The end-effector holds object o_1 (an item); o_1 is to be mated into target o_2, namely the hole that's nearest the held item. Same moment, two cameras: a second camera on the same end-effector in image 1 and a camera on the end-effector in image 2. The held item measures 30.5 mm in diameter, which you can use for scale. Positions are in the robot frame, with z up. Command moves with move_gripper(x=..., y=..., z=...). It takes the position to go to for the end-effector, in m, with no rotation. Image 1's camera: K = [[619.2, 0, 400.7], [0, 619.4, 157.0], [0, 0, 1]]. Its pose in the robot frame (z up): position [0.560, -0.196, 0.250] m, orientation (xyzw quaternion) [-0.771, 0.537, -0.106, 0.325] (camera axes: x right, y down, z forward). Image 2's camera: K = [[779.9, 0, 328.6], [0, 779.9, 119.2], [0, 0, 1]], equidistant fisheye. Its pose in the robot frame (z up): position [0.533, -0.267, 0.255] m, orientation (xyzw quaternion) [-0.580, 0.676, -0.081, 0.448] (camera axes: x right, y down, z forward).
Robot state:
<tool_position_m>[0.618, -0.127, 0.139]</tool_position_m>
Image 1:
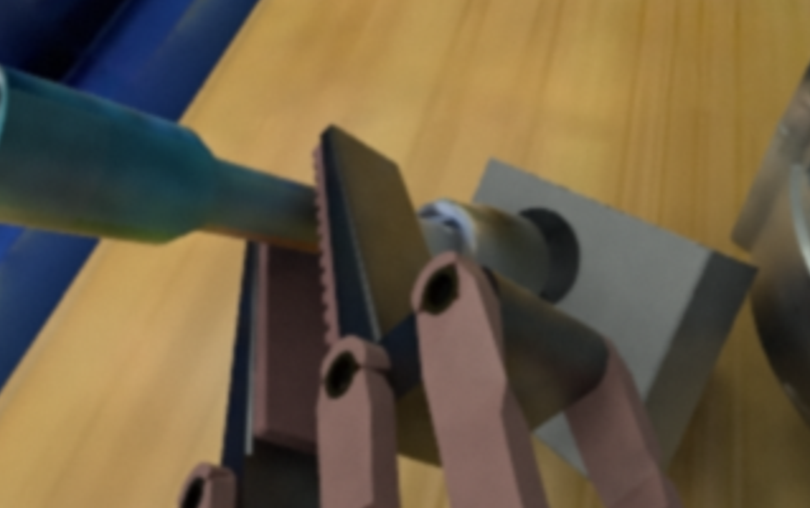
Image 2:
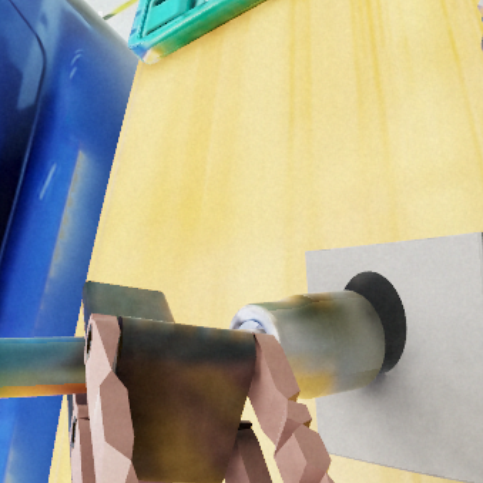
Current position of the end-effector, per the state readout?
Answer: [0.618, -0.127, 0.139]
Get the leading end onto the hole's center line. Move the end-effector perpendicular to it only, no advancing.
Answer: move_gripper(x=0.620, y=-0.133, z=0.143)
